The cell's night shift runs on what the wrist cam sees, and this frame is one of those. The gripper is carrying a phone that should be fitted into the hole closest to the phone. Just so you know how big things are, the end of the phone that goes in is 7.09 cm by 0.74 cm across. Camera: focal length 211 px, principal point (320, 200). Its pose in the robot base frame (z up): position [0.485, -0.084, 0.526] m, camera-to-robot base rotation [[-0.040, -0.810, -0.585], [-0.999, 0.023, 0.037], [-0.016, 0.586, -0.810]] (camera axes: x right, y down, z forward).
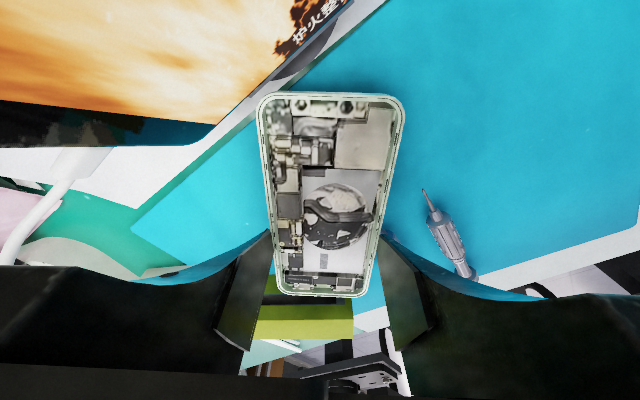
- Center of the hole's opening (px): (294, 299)
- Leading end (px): (321, 292)
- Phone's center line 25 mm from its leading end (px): (322, 272)
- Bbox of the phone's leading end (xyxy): [285, 287, 357, 298]
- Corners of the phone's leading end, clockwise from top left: (286, 287), (356, 290), (357, 298), (285, 295)
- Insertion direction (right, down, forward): [0.07, 0.81, 0.58]
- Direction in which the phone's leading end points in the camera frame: [-0.03, 0.85, 0.52]
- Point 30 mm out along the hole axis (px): (288, 278)
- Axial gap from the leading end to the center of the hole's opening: 1.10 cm
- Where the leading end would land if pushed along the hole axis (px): (322, 299)
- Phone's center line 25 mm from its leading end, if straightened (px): (319, 274)
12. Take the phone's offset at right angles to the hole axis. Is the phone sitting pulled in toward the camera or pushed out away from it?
Pulled in toward the camera, 6.7 mm.
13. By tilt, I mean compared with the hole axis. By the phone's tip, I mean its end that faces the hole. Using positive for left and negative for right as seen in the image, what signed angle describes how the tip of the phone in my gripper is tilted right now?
7°
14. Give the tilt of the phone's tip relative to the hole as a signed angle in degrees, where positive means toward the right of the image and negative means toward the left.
-7°
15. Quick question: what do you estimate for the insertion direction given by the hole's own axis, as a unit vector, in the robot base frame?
[-1.00, -0.03, 0.00]
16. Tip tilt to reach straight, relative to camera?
3° away from the camera.
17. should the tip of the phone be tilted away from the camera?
yes
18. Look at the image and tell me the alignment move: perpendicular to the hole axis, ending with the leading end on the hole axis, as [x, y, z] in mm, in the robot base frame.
[-0.7, 24.3, -0.9]
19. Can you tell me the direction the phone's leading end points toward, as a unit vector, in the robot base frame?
[-0.99, 0.07, 0.08]
